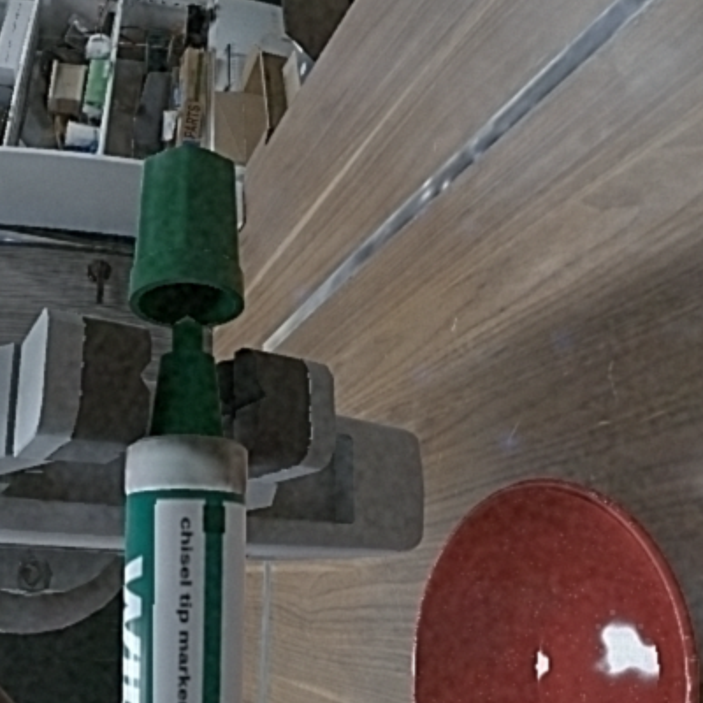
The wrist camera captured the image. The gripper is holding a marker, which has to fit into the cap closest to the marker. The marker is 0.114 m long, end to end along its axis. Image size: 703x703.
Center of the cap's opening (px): (186, 305)
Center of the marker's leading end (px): (187, 315)
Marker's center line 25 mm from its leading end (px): (186, 482)
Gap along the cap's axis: 2.8 mm
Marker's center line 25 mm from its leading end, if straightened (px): (184, 482)
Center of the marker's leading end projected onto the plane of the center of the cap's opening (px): (188, 298)
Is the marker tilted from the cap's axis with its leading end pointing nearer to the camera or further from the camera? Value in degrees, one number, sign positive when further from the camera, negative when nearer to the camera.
-1
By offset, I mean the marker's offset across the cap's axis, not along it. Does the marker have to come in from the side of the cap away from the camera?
No
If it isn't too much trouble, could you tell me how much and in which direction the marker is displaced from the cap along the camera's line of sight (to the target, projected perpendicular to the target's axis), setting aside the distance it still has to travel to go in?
2.3 mm toward the camera
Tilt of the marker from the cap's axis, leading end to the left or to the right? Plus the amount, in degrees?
Left, 1°
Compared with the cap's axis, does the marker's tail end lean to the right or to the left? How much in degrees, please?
Right, 1°
